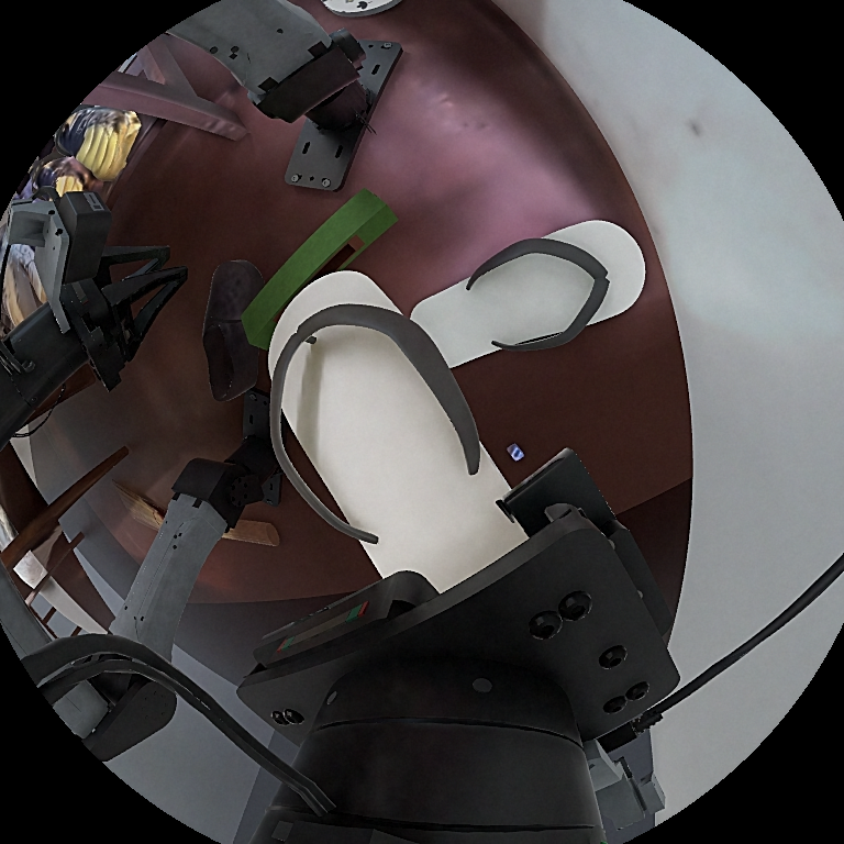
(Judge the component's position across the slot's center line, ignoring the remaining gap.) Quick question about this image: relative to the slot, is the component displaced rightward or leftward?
It's displaced leftward.
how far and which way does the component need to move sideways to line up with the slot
17.0 mm right
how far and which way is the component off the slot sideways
17.0 mm left
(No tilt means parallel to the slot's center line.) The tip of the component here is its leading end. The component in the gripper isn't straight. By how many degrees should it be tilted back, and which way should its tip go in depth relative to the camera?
5°, tip toward the camera
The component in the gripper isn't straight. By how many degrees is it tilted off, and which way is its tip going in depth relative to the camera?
5°, tip away from the camera
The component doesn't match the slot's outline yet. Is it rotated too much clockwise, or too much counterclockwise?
It's rotated too much clockwise.
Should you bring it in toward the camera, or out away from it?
Out away from it
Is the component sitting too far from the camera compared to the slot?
No
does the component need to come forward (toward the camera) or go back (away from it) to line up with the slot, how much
back, 4.8 mm
